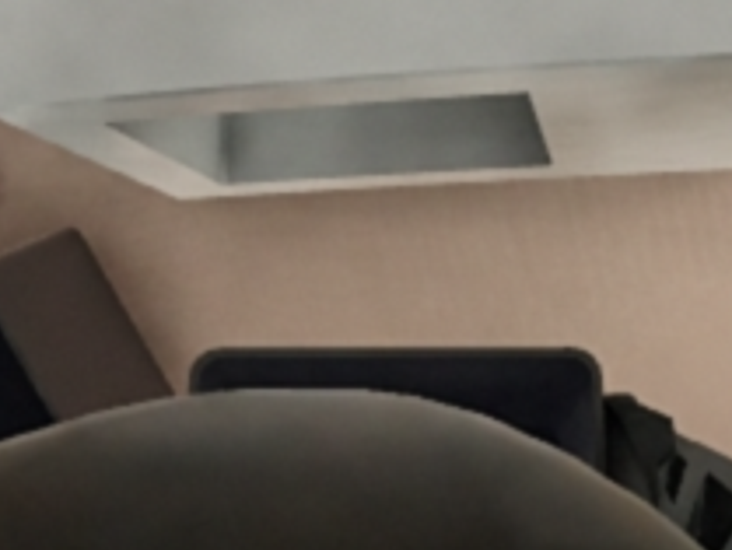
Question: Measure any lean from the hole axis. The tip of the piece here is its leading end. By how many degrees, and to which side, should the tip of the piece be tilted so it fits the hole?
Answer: 2° to the left

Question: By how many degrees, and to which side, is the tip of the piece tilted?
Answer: 2° to the right

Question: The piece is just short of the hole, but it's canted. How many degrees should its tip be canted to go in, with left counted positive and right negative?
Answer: +2°

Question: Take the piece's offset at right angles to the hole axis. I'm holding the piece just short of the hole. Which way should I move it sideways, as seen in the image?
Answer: Left.

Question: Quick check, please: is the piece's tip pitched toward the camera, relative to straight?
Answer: No

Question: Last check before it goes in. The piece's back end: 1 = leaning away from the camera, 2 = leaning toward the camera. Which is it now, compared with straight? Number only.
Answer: 2
